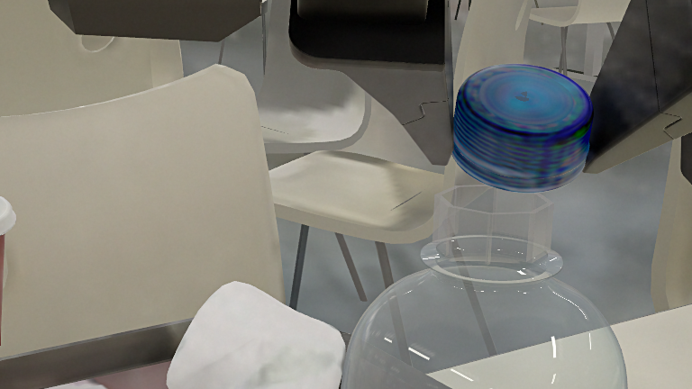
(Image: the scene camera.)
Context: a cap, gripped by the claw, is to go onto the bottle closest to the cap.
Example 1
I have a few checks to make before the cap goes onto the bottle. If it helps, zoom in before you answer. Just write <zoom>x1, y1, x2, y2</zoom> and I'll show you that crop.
<zoom>380, 10, 660, 290</zoom>
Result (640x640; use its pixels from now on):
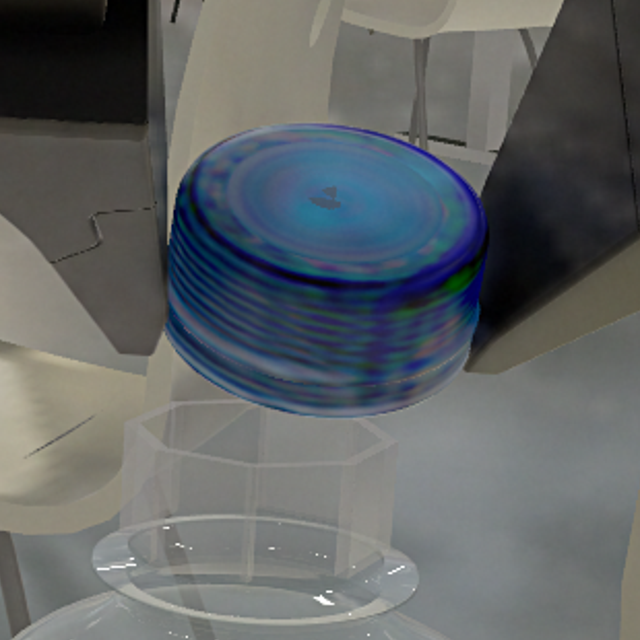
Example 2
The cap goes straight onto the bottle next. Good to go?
No. Tilt the cap's top 4° left and 23° to the far side, pivoting on its lower end. Shift the cap 4.7 mm left and 9.4 mm to the near side. Then guide it straight on.
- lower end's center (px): (313, 324)
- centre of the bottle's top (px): (260, 431)
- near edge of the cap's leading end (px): (302, 418)
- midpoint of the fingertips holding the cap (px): (286, 334)
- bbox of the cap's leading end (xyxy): [158, 236, 468, 421]
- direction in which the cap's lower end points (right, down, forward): [-0.05, 0.78, 0.62]
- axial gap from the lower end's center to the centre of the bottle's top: 9.4 mm
